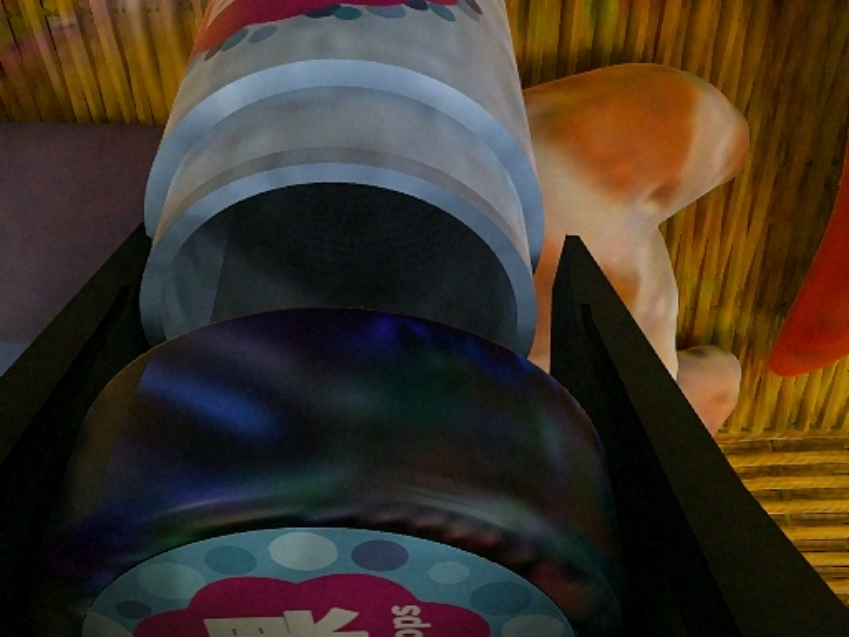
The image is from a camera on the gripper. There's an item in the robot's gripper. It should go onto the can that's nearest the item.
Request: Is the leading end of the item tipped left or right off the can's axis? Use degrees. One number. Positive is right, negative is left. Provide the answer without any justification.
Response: +1
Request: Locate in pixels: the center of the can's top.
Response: [340, 328]
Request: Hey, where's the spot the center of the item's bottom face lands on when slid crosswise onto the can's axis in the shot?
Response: [332, 448]
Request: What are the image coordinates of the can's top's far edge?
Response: [334, 453]
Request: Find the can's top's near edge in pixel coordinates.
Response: [349, 161]
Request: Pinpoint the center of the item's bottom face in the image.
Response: [344, 495]
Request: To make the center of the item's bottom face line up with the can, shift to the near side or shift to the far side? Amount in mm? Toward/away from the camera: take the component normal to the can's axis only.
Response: Near side, 6.9 mm
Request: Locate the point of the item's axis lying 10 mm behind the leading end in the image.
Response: [338, 589]
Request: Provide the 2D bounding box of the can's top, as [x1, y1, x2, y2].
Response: [138, 162, 538, 452]
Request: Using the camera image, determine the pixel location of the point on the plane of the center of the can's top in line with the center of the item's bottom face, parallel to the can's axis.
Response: [351, 375]
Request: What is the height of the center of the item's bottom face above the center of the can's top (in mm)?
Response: 15.5 mm
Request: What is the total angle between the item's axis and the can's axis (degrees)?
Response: 1 deg
